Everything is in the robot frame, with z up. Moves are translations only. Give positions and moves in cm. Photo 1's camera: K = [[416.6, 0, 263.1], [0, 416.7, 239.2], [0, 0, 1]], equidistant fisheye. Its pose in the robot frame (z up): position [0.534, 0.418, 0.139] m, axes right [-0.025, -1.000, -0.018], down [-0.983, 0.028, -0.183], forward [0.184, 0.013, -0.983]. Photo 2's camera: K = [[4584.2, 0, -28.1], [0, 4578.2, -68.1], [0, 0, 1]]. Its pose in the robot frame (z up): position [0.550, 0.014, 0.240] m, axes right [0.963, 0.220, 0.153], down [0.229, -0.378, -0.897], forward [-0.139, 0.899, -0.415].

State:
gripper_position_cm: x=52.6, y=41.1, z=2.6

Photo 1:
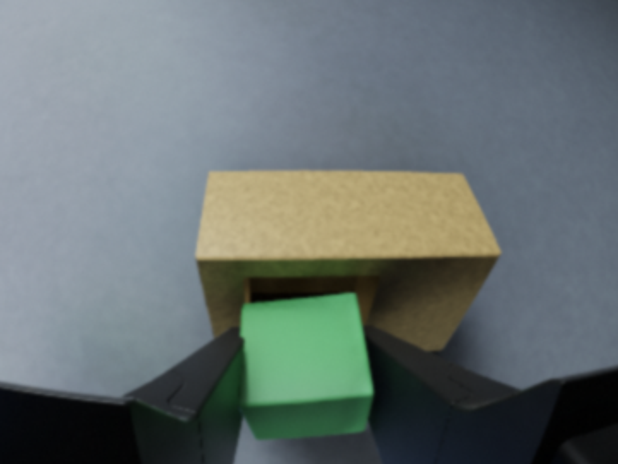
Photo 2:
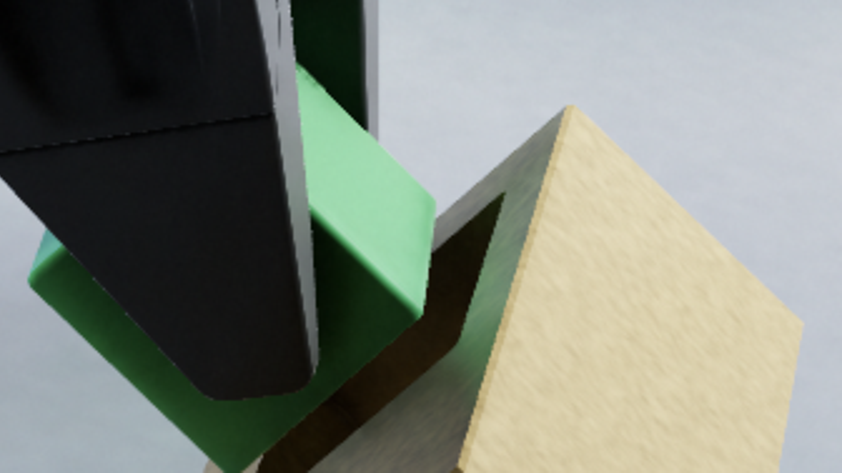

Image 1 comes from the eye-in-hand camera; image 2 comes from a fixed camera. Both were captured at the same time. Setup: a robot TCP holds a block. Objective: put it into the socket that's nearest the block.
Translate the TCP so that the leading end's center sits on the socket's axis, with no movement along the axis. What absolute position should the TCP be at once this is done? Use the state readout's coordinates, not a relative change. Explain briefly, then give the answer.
Now at x=52.6, y=41.1, z=2.6
Move by x=0.1, y=-0.2, z=0.2
x: 52.6 + 0.1 = 52.7
y: 41.1 - 0.2 = 40.9
z: 2.6 + 0.2 = 2.8
So: x=52.7, y=40.9, z=2.8
